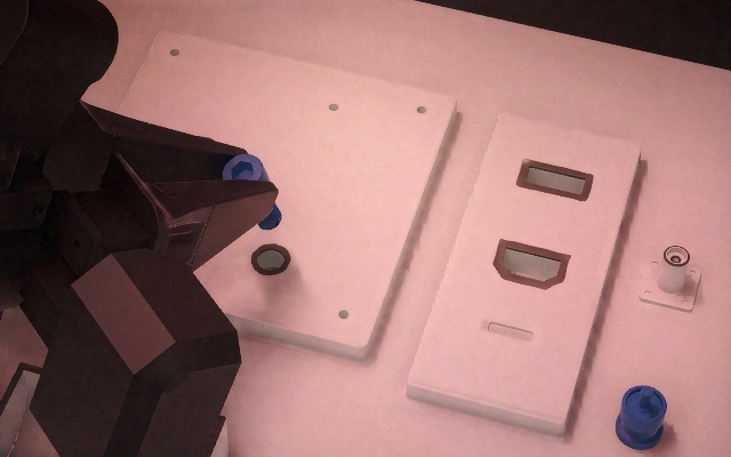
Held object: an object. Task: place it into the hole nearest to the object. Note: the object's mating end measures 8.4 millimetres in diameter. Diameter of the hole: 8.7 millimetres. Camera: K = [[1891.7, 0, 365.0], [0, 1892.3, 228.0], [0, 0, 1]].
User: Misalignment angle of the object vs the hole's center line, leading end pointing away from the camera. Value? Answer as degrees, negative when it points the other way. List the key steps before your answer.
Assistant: Leading end at (269, 219)
20 mm back along its center line: (250, 185)
If it were straight, that would be at (267, 178)
The difference has a component of 5.0 px closer to the camera
At about 2.52 px/mm, that's 5.0 / 2.52 = 2.0 mm
Its rear end leans asin(2.0 / 20) = 6° that way, so its leading end points farther from the camera
Answer: 6
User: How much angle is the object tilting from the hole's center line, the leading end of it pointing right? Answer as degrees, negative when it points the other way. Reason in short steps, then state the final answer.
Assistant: Leading end at (269, 219)
20 mm back along its center line: (250, 185)
If it were straight, that would be at (267, 178)
The difference has a component of 17.9 px left
At about 3.28 px/mm, that's 17.9 / 3.28 = 5.5 mm
Its rear end leans asin(5.5 / 20) = 16° that way, so its leading end points right
Answer: 16
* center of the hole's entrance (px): (270, 259)
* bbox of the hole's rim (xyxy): [256, 248, 284, 270]
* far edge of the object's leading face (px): (268, 207)
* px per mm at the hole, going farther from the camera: 2.5
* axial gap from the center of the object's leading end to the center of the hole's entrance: 19.9 mm
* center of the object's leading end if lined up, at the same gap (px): (268, 220)
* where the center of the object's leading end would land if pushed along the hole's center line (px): (271, 257)
